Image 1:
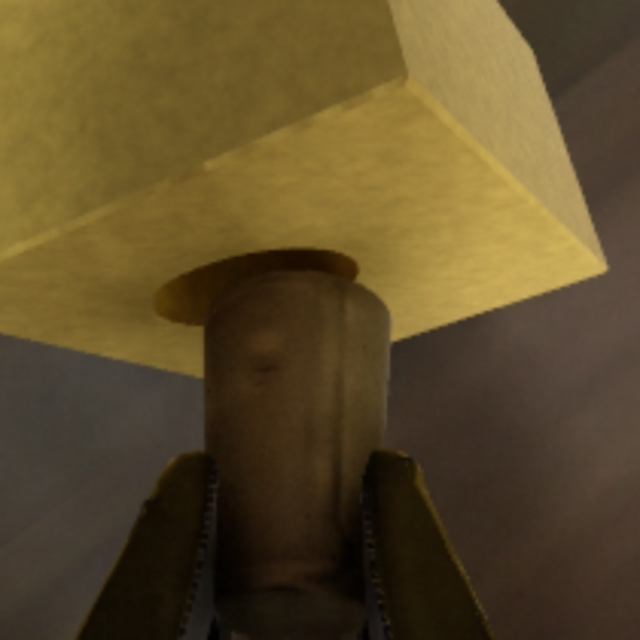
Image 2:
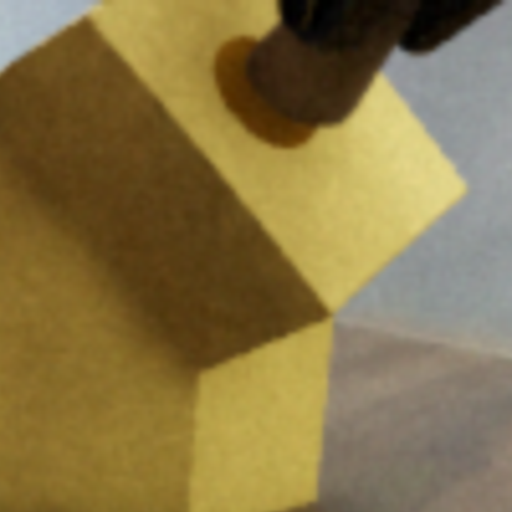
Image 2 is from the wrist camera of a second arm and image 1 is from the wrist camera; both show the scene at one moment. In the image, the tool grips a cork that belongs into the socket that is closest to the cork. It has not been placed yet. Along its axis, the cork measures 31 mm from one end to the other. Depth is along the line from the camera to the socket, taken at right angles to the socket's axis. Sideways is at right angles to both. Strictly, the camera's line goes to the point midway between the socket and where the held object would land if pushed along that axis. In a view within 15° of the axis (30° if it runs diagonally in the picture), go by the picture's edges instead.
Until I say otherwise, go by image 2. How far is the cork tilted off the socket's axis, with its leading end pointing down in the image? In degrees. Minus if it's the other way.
18
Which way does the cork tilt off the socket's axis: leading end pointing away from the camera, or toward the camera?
Away
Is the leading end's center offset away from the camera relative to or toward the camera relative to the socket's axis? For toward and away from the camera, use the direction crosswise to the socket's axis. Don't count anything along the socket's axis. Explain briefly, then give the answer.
Image 2: leading end at [300, 85], socket at [266, 92]
Image 1: leading end at [297, 322], socket at [256, 290]
Let g be the gap along the axis, d the offset away from image 2's camera, and s the offset downward in image 2
s ≈ 1.7 mm
In image 2 it looks 5.7 mm out along the axis: 0.78 g + 0.63 d = 5.7
In image 1 it looks 3.9 mm across the axis (right is positive): 0.93 d + 0.38 s = 3.9
Solving: g = 4.5 mm, d = 3.5 mm
So: Away
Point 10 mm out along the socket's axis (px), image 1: [271, 377]
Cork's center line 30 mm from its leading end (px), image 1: [291, 607]
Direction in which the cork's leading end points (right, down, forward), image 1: [0.02, -0.75, 0.66]
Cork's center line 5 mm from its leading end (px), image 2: [312, 69]
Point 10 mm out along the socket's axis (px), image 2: [305, 71]
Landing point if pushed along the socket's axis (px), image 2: [282, 93]
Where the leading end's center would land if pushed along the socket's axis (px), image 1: [290, 284]
